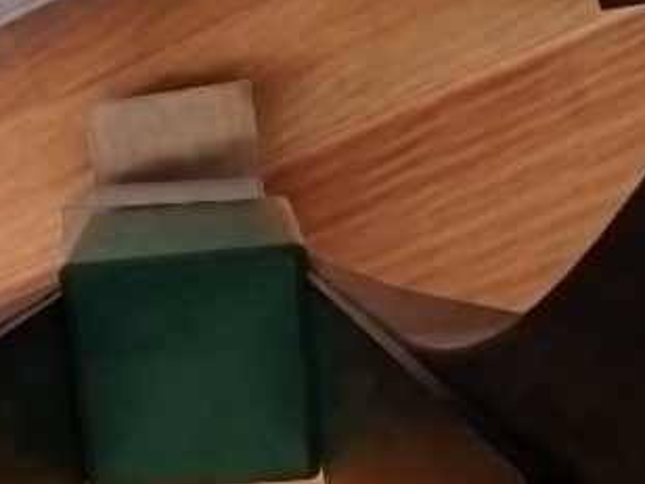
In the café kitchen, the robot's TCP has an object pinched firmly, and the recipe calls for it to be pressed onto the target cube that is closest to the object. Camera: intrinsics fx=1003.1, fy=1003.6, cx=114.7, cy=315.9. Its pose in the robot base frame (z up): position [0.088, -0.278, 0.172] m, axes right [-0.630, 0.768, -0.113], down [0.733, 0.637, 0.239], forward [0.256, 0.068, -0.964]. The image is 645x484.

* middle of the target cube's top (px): (162, 304)
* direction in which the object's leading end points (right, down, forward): [0.08, -0.32, 0.94]
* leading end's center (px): (194, 303)
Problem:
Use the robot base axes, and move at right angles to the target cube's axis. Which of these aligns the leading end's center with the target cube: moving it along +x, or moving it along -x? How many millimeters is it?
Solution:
+x, 4.0 mm
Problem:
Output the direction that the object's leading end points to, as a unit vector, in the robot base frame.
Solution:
[-0.05, -0.08, -1.00]
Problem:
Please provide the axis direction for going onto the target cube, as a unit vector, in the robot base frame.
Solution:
[0.00, 0.00, -1.00]
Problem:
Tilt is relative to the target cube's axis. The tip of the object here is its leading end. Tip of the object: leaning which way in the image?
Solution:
Left
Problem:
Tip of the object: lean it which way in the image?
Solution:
Right
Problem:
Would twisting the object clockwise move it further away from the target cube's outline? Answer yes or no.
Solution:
No
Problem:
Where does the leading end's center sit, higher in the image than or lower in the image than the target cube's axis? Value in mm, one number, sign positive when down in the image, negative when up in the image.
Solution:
-1.1
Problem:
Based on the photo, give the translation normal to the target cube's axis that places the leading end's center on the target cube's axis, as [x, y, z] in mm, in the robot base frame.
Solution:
[4.0, -3.1, 0.0]
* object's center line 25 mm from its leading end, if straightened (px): (186, 351)
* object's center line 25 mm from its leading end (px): (192, 368)
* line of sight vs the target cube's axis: 14°
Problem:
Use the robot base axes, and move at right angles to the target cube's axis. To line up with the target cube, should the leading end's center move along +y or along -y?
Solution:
-y
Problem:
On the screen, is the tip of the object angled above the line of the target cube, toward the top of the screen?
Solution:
Yes
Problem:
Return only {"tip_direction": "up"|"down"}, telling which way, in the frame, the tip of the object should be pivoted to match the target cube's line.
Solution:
{"tip_direction": "down"}
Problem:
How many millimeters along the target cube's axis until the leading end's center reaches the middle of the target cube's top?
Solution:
Unclear from nearly end-on: about 0 to 14 mm. A look from the side would help.
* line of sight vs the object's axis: 18°
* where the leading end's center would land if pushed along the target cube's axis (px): (195, 297)
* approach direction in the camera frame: [0.11, -0.24, 0.96]
